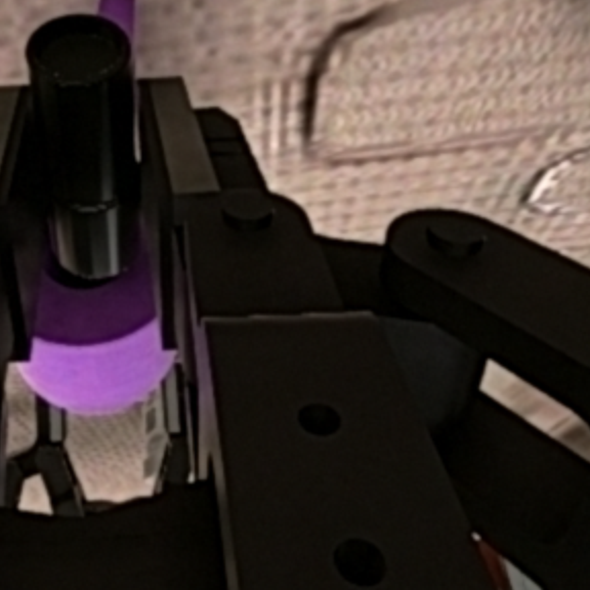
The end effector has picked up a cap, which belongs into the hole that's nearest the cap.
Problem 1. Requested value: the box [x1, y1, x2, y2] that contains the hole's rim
[36, 206, 130, 289]
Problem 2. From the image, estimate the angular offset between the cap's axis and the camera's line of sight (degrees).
34°
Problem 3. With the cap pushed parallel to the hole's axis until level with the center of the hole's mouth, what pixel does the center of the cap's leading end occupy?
(98,244)
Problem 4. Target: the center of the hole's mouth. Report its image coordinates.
(84,246)
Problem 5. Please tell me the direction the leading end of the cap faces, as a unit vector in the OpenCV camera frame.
[-0.02, 0.58, 0.82]
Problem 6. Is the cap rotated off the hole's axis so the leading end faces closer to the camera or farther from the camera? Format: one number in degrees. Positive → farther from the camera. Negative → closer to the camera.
-6
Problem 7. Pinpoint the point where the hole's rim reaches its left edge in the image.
(36,252)
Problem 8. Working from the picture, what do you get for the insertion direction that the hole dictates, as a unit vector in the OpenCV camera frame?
[-0.03, 0.49, 0.87]
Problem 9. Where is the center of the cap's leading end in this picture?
(97,240)
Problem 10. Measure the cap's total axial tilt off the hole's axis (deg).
6°
